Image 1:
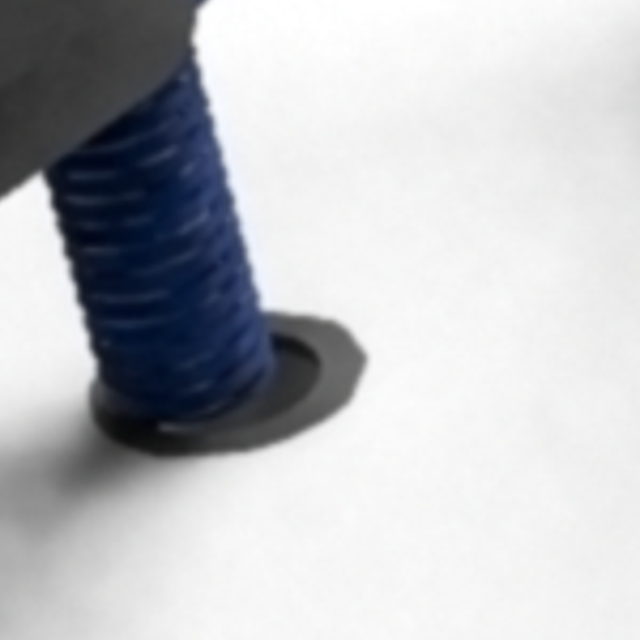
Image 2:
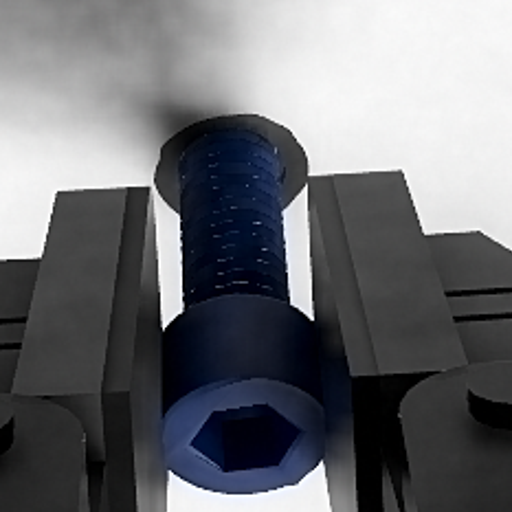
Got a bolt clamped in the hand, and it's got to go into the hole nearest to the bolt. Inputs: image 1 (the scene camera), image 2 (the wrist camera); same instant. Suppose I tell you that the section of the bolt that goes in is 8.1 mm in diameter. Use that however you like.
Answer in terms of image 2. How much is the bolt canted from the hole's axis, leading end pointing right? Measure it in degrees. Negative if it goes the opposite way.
-1
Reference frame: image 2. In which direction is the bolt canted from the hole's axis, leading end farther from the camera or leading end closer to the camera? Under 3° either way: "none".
none
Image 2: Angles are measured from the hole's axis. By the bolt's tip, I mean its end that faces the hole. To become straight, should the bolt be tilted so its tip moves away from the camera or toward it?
It should be tilted so its tip moves toward the camera.
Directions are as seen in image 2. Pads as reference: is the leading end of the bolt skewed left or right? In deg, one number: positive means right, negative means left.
0
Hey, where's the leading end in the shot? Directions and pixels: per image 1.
(190, 383)
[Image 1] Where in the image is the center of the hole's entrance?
(227, 382)
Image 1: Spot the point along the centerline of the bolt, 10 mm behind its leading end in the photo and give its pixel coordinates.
(141, 197)
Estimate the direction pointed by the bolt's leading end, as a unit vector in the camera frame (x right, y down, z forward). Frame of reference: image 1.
[0.26, 0.85, 0.46]
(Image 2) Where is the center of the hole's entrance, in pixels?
(232, 172)
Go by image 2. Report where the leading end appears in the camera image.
(228, 162)
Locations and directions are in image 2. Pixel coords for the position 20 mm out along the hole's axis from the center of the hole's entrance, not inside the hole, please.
(241, 365)
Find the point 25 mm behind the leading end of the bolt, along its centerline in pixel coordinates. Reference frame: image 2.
(242, 401)
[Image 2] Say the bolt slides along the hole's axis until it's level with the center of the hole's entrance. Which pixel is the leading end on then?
(227, 157)
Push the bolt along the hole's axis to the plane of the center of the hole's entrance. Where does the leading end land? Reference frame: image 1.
(192, 392)
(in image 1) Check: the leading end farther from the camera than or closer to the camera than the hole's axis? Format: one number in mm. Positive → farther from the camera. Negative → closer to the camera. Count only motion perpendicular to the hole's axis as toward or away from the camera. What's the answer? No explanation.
-0.2
